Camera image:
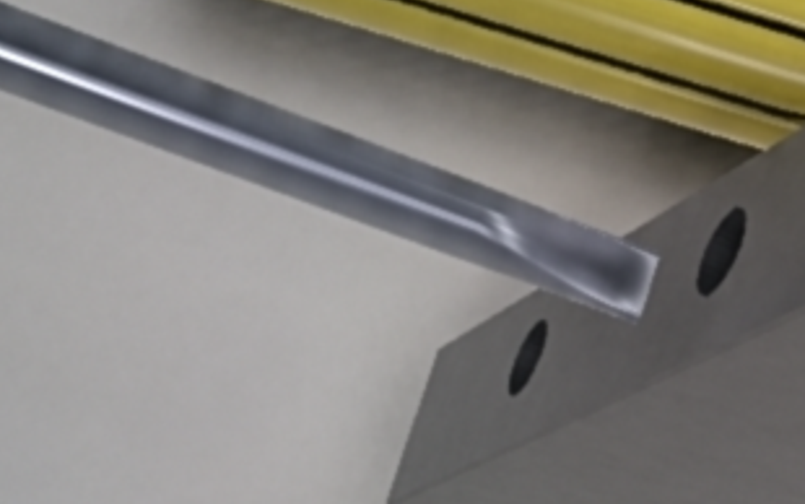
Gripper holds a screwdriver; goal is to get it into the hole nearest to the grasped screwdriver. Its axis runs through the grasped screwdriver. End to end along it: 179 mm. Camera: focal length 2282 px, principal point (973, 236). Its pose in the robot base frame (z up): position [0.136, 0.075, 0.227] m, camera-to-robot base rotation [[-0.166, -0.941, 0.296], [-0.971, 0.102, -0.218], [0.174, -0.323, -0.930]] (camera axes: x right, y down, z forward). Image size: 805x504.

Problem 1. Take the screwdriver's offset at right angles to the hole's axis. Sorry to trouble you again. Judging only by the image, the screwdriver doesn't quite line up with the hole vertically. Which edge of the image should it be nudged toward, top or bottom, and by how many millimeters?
Top, 4.2 mm
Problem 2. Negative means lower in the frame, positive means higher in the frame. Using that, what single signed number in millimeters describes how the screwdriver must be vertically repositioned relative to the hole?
+4.2 mm
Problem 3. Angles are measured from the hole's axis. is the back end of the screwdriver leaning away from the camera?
yes
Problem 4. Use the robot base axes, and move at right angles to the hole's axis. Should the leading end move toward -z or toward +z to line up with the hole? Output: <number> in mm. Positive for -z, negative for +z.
1.9
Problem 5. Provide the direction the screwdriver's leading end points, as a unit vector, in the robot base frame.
[-0.38, -0.89, -0.26]
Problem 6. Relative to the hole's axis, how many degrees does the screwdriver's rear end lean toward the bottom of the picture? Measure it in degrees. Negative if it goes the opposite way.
3
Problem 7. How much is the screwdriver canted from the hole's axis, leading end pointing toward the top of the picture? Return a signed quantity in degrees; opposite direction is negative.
3
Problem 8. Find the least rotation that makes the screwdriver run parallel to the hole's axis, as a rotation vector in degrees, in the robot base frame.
[6, -2, -1]
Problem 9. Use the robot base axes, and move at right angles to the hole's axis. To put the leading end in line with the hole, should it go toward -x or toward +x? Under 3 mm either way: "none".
+x
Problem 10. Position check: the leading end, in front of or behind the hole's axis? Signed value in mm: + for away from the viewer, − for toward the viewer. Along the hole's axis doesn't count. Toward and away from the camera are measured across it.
-3.7
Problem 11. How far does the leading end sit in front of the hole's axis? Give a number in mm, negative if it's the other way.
3.7
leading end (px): (647, 287)
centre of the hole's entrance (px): (721, 251)
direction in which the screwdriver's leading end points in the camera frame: [0.88, 0.35, 0.32]
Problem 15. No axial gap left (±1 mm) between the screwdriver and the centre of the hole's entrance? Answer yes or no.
no
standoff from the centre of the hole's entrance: 4.9 mm
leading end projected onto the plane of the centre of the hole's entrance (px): (712, 315)
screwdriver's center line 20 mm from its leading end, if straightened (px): (362, 164)
